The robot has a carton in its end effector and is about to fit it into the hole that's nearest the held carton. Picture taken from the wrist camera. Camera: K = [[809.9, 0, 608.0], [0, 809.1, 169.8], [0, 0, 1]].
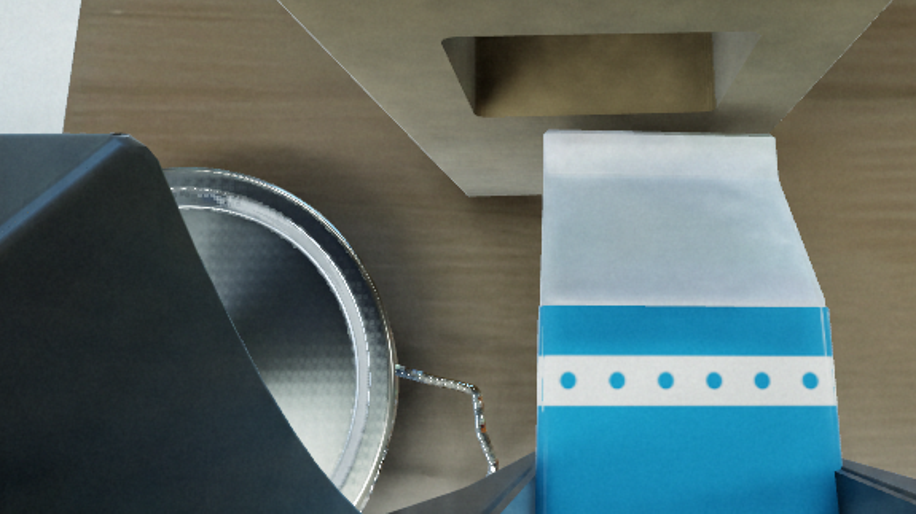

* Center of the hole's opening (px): [597, 81]
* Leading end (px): [659, 132]
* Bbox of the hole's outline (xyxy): [431, 30, 764, 117]
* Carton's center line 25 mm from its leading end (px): [664, 284]
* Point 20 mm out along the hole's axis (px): [601, 218]
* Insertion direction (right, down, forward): [-0.03, -0.98, 0.19]
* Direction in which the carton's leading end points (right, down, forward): [-0.01, -0.96, 0.26]
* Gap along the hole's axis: 3.8 mm
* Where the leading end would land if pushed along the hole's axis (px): [658, 109]
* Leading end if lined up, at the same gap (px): [598, 106]
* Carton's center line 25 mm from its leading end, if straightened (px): [666, 285]
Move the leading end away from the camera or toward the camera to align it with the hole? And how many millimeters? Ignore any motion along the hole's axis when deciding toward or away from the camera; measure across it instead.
17.2 mm toward
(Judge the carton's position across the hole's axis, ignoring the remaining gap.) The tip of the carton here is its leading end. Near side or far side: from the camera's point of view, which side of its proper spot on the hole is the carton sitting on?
Far side
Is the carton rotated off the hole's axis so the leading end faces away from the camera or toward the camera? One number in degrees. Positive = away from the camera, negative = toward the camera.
5
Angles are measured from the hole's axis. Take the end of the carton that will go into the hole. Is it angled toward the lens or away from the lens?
Away from the lens
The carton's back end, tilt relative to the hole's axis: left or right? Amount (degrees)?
1 degree left
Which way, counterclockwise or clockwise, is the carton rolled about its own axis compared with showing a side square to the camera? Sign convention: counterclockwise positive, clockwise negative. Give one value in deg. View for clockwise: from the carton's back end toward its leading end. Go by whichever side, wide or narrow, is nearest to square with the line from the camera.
-8
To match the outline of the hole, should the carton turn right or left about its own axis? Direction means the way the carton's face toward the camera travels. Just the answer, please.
Left
